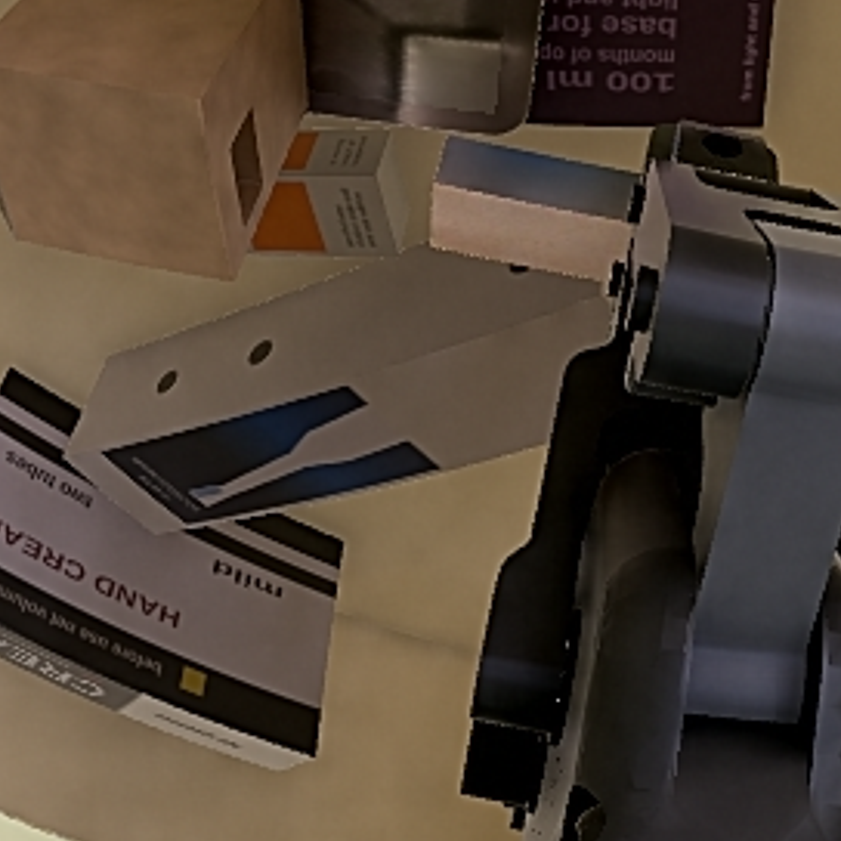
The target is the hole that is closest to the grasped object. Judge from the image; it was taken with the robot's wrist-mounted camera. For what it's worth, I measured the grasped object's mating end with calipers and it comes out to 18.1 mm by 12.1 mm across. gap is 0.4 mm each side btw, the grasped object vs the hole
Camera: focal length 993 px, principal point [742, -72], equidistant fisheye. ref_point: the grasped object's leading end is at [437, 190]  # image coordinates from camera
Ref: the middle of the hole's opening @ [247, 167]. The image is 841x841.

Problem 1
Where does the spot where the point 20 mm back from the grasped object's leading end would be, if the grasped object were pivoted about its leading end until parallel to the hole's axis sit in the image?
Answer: [550, 201]
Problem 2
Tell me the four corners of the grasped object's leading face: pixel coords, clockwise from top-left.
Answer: [447, 132], [443, 198], [429, 247], [432, 182]
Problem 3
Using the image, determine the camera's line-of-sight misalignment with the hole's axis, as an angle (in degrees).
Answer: 72
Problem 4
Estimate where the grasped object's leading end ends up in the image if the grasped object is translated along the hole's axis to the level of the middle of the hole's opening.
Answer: [246, 167]
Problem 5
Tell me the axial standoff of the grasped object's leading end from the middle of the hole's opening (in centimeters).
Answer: 3.56
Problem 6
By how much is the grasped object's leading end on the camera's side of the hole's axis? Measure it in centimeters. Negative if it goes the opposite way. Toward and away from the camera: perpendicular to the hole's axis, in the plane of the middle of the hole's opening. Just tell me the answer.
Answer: 0.03
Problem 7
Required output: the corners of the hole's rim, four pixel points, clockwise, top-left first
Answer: [251, 104], [263, 185], [244, 229], [229, 147]
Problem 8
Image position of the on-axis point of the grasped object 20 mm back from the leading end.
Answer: [549, 214]
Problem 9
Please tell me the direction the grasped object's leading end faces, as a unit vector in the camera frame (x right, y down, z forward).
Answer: [-0.97, -0.21, -0.14]
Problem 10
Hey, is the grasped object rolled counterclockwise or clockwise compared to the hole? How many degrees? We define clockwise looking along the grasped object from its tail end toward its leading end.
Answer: 9° counterclockwise
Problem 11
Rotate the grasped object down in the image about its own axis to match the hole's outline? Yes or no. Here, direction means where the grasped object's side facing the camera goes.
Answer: No
